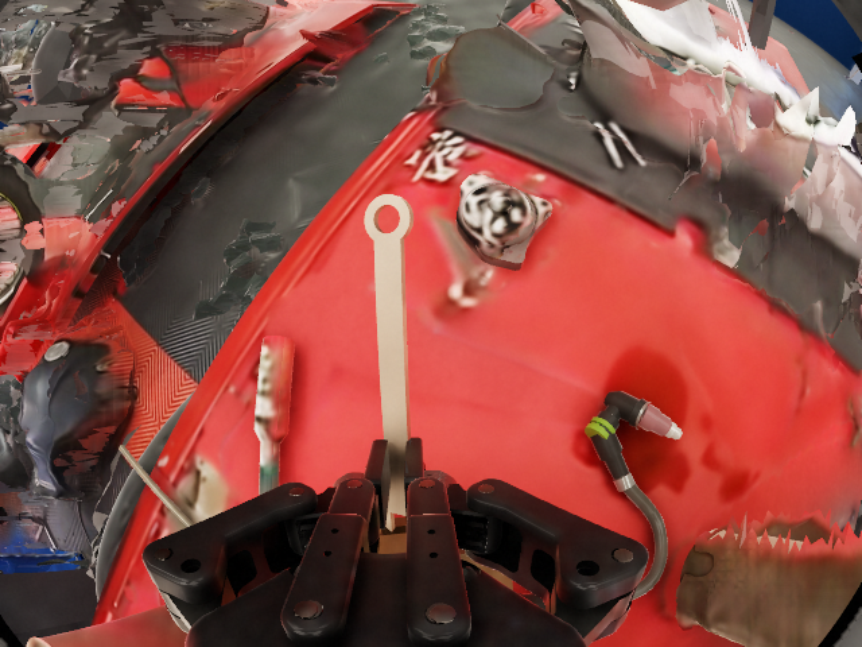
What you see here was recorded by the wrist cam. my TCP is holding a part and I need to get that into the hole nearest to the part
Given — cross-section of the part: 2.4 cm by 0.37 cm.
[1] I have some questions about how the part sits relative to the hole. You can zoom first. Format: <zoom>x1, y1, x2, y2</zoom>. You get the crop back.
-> <zoom>280, 400, 480, 600</zoom>
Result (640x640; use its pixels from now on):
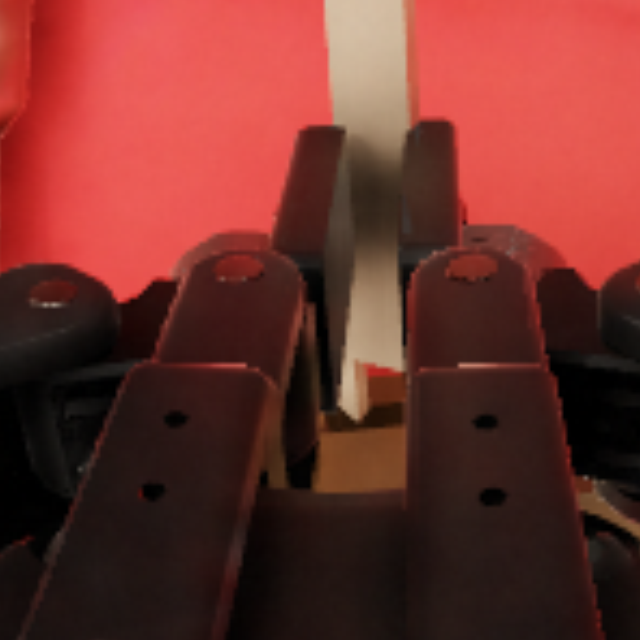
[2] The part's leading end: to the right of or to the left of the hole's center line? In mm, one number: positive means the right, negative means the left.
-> -1.5
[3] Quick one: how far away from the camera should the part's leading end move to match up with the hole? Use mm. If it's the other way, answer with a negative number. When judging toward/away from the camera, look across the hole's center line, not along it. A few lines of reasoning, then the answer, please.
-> Leading end at (397, 423), hole at (404, 413)
Gap along the axis ≈ 1.1 mm
Pushed straight in, it lands at (398, 427)
Its miss has a component of 12.5 px nearer to the camera
Scale that way ≈ 4.25 px/mm
Offset = 12.5 / 4.25 = 2.9 mm
Answer: 2.9
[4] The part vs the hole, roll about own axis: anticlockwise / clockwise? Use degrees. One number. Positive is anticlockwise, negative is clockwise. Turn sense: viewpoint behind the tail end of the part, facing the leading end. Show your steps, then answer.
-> Across its leading end, its midline runs from (350, 411) to (445, 434)
Matched to the hole, that would run from (346, 423) to (448, 422)
So it's rolled about 21° clockwise
Answer: -21
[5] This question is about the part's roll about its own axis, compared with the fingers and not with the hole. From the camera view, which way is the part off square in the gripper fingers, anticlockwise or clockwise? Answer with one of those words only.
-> clockwise
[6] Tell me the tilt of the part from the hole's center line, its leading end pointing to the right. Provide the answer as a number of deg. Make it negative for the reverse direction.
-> -8
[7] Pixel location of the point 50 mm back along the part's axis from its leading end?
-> (377, 143)
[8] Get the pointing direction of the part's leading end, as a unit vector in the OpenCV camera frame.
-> [0.02, 0.98, 0.18]
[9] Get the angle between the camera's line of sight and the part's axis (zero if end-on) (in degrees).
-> 48°
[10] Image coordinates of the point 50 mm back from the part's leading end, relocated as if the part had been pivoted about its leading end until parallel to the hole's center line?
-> (325, 153)
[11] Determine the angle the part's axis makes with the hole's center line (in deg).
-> 8°
